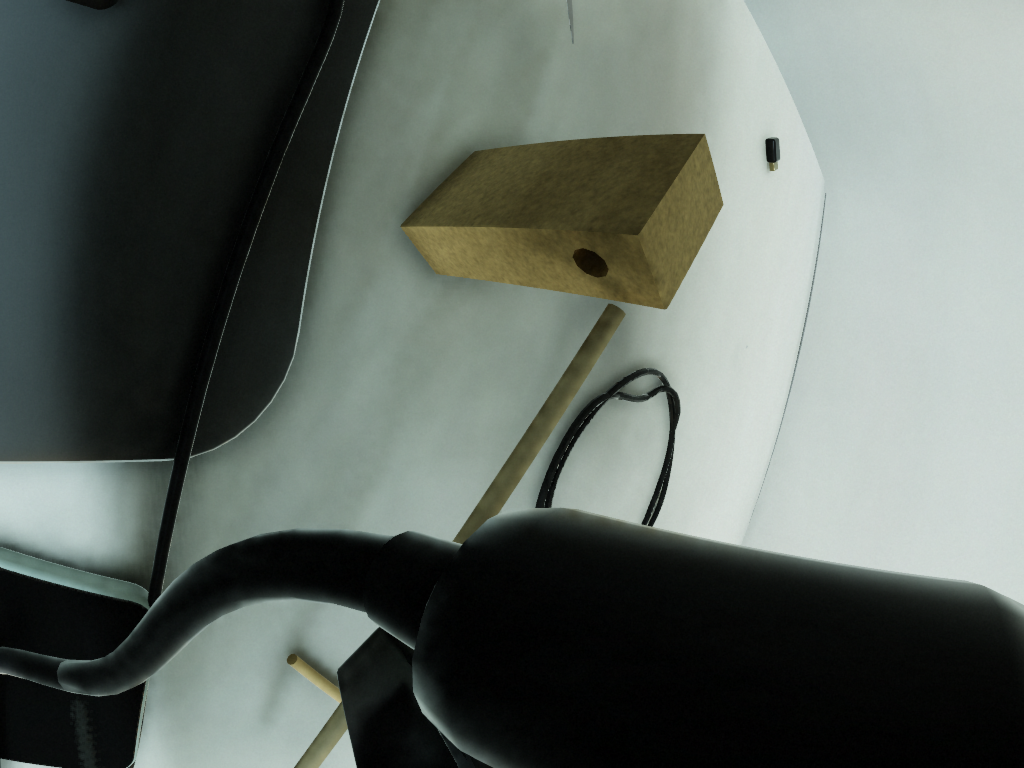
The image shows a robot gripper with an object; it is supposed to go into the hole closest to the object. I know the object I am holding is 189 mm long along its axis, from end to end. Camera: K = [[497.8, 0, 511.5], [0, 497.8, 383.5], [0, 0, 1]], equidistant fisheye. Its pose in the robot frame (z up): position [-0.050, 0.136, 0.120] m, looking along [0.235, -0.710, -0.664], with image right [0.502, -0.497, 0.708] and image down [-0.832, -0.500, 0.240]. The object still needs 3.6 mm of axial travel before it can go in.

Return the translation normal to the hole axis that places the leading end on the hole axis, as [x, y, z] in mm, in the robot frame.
[0.9, 9.0, -5.0]
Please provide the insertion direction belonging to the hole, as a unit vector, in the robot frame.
[1.00, -0.09, 0.00]
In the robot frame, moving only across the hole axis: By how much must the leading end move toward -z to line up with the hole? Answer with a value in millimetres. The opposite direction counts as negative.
5.0
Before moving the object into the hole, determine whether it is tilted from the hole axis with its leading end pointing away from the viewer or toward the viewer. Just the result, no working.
toward
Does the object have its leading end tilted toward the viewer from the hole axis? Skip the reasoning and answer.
yes
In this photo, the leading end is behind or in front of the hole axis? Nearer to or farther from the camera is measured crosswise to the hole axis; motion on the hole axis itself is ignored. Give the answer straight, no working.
behind
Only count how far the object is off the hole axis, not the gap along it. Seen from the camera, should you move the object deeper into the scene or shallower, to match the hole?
Shallower
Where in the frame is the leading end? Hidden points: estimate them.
(616, 309)
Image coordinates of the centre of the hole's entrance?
(590, 263)
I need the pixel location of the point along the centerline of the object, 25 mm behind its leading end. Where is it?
(551, 412)
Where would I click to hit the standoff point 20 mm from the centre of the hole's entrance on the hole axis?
(538, 336)
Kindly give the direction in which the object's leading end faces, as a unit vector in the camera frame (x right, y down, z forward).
[0.55, -0.84, 0.04]
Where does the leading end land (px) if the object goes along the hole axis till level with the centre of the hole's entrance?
(624, 297)
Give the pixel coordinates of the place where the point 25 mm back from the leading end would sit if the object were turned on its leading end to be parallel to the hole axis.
(554, 406)
